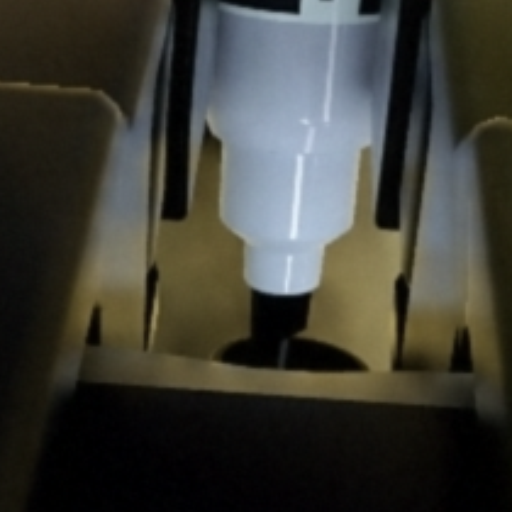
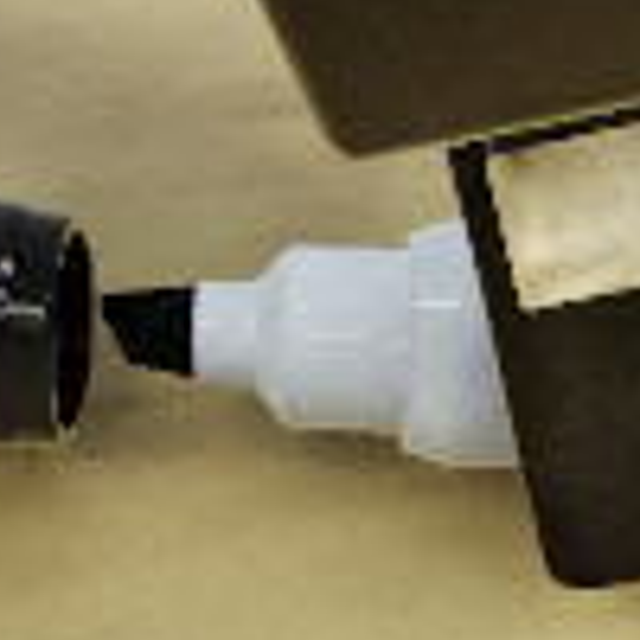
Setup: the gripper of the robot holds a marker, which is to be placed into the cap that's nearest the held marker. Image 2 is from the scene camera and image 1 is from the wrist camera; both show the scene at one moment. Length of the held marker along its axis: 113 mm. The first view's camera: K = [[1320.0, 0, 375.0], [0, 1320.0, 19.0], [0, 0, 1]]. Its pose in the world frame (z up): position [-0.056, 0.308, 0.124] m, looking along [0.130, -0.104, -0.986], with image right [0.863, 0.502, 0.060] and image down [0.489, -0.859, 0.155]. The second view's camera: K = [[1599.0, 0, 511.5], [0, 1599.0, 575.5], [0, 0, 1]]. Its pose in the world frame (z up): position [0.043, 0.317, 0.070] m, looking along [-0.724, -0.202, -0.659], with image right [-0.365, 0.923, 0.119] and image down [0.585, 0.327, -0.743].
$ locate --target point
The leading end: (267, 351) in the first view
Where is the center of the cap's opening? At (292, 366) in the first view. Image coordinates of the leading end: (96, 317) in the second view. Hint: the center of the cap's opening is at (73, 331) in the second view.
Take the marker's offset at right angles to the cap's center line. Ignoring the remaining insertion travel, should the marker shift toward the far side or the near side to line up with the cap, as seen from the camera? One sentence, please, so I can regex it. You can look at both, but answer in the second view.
It should shift toward the near side.
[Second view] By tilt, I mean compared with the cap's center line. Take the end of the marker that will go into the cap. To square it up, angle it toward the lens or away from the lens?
Away from the lens
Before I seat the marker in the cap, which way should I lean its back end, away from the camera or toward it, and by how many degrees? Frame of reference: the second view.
Toward the camera, by 2 degrees.
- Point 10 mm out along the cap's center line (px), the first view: (306, 262)
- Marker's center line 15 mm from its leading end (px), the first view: (278, 194)
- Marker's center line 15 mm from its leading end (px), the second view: (322, 328)
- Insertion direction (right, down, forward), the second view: [-0.99, -0.08, -0.09]
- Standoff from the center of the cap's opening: 1.0 mm
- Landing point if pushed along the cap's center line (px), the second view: (81, 316)
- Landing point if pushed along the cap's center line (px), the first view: (266, 361)
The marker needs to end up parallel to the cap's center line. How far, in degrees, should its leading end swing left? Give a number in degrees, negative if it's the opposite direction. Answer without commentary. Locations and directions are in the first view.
3
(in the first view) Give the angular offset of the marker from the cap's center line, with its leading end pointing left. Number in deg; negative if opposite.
-3
